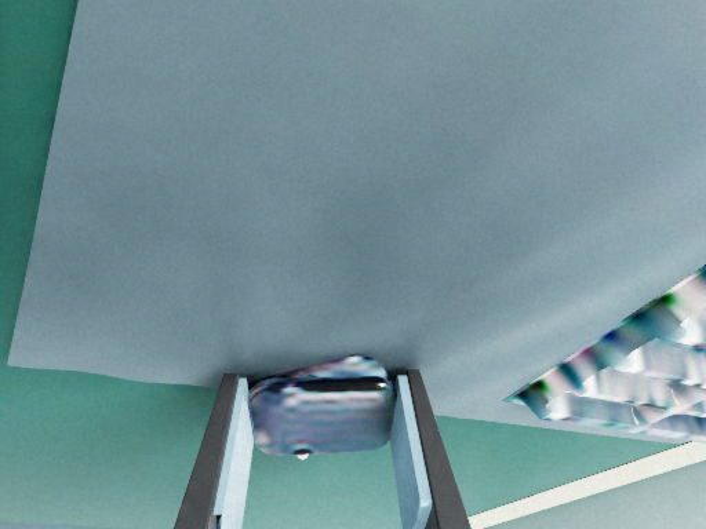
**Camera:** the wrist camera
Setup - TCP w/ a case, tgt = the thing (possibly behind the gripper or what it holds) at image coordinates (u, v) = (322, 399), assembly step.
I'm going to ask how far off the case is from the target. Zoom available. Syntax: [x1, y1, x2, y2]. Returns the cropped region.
[180, 219, 490, 529]
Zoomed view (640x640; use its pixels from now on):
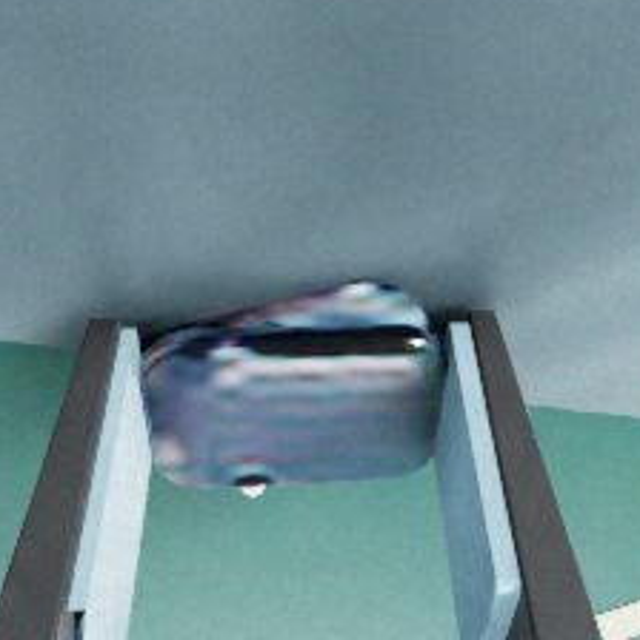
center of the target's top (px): (294, 372)
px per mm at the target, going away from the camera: 2.8

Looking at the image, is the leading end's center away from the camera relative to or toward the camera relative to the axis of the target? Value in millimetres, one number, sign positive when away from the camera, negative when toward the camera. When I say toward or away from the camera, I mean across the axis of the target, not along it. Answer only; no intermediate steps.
0.2
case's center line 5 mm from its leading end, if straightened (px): (296, 429)

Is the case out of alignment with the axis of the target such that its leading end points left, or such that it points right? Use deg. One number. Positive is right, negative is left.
1

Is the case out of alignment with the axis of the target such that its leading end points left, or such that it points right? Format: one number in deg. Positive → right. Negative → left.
1
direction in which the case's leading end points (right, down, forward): [-0.07, -0.59, 0.81]
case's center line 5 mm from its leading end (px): (295, 426)
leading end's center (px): (295, 397)

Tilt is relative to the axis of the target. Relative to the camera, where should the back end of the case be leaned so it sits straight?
Away from the camera

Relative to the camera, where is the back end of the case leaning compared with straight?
Toward the camera
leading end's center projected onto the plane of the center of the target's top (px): (295, 373)
